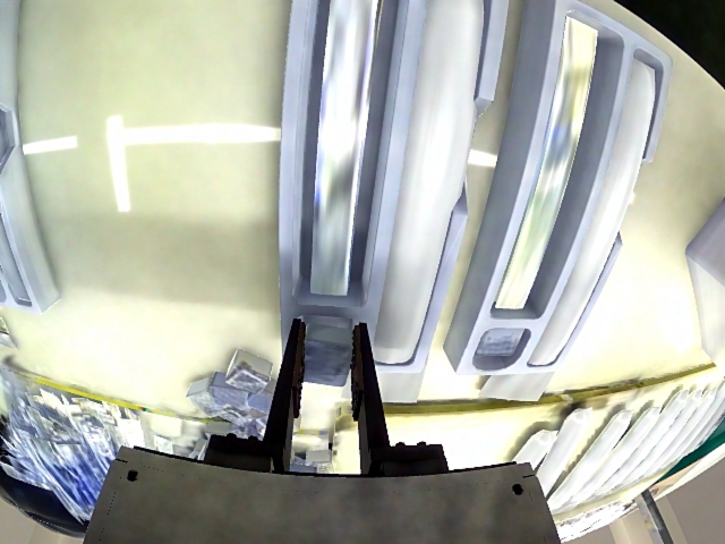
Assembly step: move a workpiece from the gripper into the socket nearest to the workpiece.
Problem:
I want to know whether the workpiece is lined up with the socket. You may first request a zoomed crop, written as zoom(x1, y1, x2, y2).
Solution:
zoom(260, 280, 390, 410)
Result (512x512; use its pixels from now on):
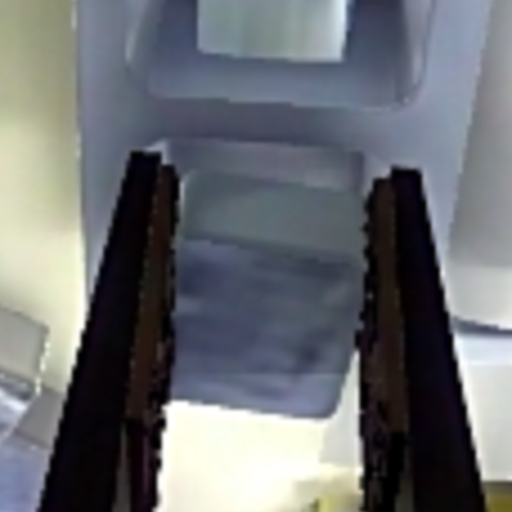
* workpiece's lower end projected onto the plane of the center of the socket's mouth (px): (264, 238)

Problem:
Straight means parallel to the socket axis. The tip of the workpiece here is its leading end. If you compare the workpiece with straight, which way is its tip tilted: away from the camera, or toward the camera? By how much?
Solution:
Away from the camera, 4 degrees

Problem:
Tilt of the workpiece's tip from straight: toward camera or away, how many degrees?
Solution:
Away, 4°
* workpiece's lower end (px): (262, 258)

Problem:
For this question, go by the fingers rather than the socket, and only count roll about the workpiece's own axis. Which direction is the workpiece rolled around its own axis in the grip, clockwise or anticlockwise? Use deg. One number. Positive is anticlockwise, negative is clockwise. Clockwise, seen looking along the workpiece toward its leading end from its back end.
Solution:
-7
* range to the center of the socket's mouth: 20.3 cm
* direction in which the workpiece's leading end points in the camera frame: [-0.05, -0.47, 0.88]
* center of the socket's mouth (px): (260, 238)
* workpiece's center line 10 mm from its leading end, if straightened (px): (260, 306)

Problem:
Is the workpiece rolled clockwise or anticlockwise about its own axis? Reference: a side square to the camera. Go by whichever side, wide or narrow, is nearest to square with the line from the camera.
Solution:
clockwise
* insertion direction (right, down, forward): [-0.04, -0.52, 0.85]

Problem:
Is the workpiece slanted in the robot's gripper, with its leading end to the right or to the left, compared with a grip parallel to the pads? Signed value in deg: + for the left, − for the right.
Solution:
0
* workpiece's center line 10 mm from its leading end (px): (260, 303)
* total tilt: 4°
